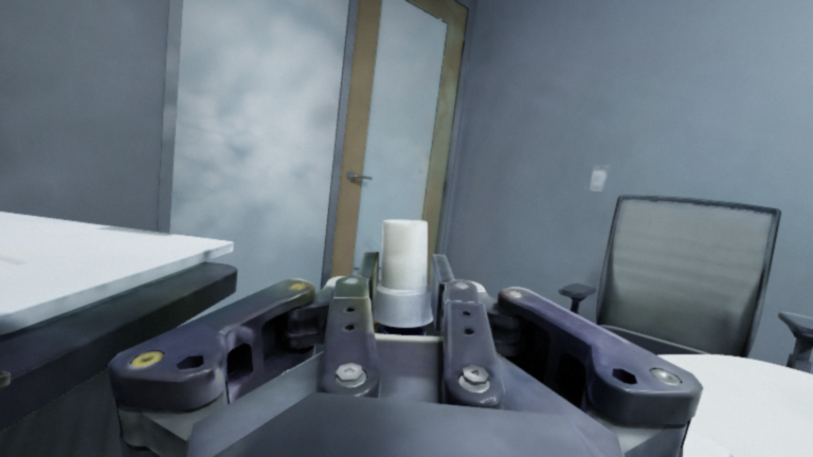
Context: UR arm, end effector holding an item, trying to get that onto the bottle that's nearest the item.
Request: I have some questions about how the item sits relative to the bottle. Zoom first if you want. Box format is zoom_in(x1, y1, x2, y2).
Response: zoom_in(330, 170, 510, 350)
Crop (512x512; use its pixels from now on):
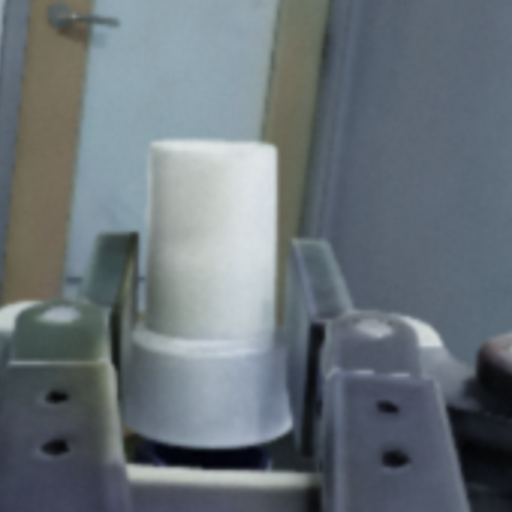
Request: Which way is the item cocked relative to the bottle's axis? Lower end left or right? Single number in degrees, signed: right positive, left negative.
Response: 6.0
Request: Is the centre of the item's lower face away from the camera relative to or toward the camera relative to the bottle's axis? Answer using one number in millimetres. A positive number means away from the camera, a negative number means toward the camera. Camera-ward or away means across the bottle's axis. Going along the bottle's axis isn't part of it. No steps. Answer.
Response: 4.2
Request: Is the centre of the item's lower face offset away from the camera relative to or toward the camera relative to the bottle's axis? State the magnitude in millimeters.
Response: 4.2 mm away
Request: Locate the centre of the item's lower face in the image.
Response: (208, 419)
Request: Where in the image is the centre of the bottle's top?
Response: (205, 450)
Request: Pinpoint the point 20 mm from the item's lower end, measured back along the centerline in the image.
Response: (210, 303)
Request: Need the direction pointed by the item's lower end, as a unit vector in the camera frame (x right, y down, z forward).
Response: [-0.02, 1.00, 0.07]
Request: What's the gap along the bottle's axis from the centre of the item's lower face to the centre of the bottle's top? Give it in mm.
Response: 3.9 mm
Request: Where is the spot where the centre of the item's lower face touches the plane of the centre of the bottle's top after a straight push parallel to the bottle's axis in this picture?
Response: (205, 441)
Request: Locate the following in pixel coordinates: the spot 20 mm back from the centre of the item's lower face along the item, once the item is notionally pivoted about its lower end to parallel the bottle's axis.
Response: (222, 305)
